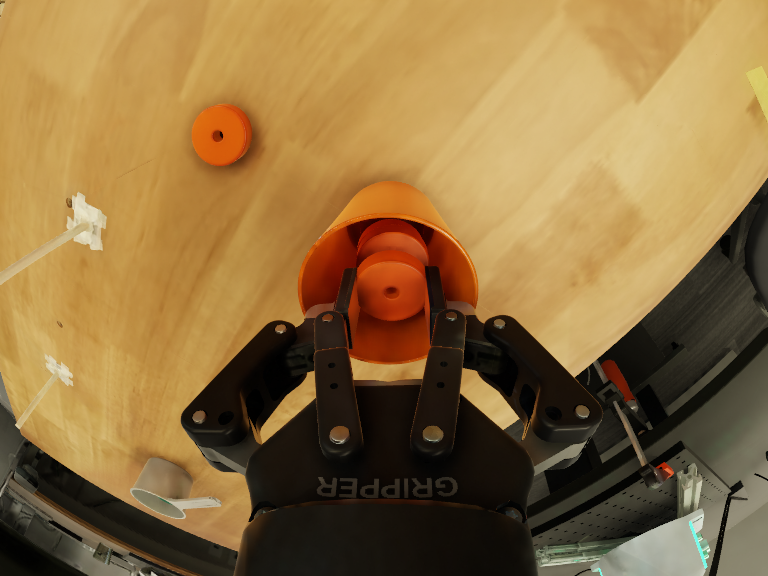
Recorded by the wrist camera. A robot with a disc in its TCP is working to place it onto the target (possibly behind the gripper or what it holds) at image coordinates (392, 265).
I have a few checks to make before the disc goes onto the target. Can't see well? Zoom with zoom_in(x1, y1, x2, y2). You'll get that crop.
zoom_in(320, 200, 470, 350)
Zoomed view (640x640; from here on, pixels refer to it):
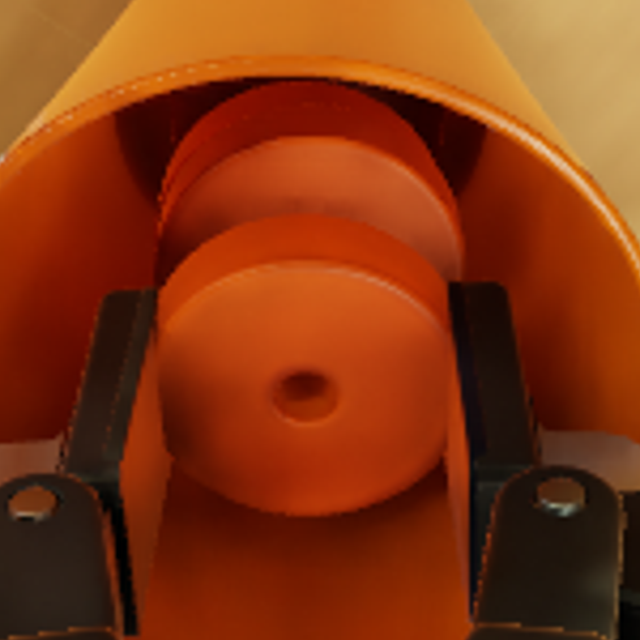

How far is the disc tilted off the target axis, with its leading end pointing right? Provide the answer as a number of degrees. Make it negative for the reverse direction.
-1

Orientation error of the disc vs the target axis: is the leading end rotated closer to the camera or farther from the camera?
Closer

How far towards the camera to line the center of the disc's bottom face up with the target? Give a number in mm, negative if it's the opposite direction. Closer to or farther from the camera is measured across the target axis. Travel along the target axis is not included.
6.7

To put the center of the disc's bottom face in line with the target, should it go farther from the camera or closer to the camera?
Closer
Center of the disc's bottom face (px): (306, 344)
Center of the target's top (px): (309, 280)
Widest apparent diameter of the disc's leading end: 312 px
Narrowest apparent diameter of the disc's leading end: 250 px
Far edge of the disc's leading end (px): (304, 462)
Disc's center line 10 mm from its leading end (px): (306, 398)
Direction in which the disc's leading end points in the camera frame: [0.02, -0.62, 0.78]
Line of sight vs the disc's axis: 37°
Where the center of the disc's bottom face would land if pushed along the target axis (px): (306, 329)
